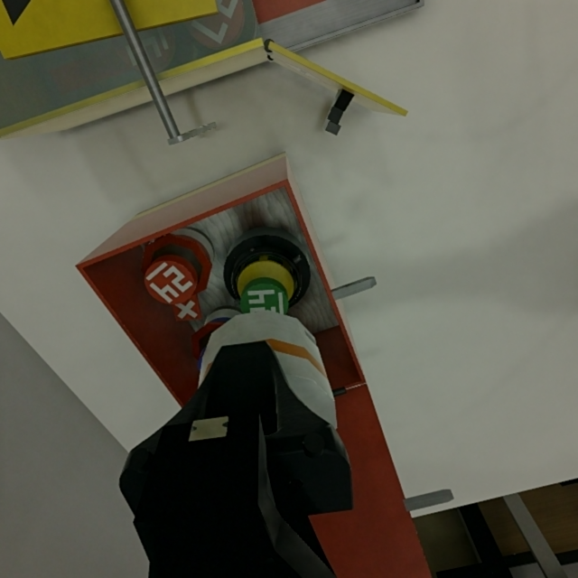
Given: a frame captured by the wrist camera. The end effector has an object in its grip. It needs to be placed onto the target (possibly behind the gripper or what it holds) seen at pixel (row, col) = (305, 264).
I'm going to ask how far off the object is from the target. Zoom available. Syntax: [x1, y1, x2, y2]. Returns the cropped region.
[130, 260, 340, 470]
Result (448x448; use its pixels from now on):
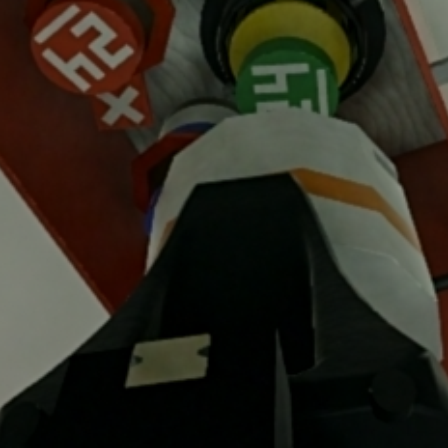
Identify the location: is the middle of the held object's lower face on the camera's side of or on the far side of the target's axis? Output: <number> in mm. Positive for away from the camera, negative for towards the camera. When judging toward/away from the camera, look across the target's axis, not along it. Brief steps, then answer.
Leading end at x=280, y=211, target at x=287, y=96
Gap along the axis ≈ 51.8 mm
Pushed straight on, it lands at x=288, y=107
Its miss has a component of 11.0 px away from the camera
Scale that way ≈ 2.68 px/mm
Offset = 11.0 / 2.68 = 4.1 mm
Answer: 4.1
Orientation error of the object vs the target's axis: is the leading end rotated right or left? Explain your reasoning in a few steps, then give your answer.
Leading end at x=280, y=211
10 mm back along its center line: x=283, y=236
If it were straight, that would be at x=279, y=237
The difference has a component of 3.8 px right
At about 4.01 px/mm, that's 3.8 / 4.01 = 0.9 mm
Its back end leans asin(0.9 / 10) = 5° that way, so its leading end points left
Answer: left
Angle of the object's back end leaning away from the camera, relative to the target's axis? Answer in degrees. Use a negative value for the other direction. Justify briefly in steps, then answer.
Leading end at x=280, y=211
10 mm back along its center line: x=283, y=236
If it were straight, that would be at x=279, y=237
The difference has a component of 0.7 px towards the camera
At about 3.09 px/mm, that's 0.7 / 3.09 = 0.2 mm
Its back end leans asin(0.2 / 10) = 1° that way, so its leading end points away from the camera
Answer: -1
